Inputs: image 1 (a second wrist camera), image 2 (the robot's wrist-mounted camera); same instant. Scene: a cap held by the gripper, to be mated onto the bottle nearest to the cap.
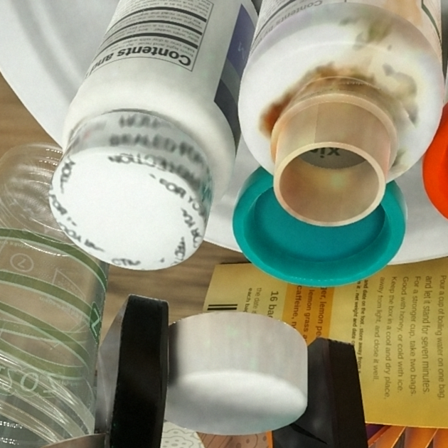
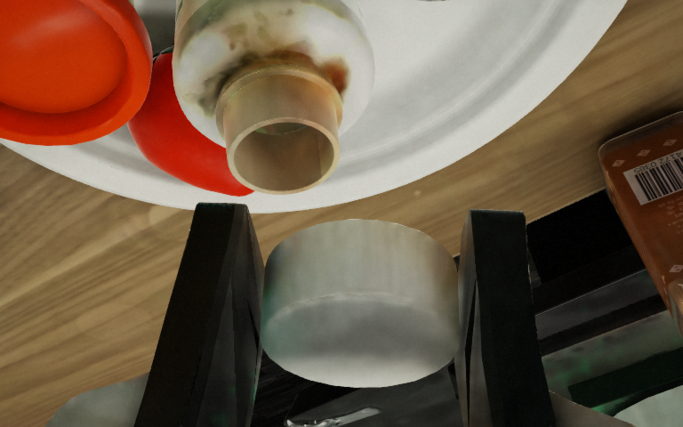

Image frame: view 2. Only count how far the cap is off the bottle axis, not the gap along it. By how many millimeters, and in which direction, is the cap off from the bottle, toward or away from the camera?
12 mm toward the camera
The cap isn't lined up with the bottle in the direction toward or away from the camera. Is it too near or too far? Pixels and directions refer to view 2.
Too near
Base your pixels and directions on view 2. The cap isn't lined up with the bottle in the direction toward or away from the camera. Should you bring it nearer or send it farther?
Farther
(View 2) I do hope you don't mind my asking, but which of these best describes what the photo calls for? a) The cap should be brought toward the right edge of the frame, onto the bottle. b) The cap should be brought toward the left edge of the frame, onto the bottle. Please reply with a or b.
b
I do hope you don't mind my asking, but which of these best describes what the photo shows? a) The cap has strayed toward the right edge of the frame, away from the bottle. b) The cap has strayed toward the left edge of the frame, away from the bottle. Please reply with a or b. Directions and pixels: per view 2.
a
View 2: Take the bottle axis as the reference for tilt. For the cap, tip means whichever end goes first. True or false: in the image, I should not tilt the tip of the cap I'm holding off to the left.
False
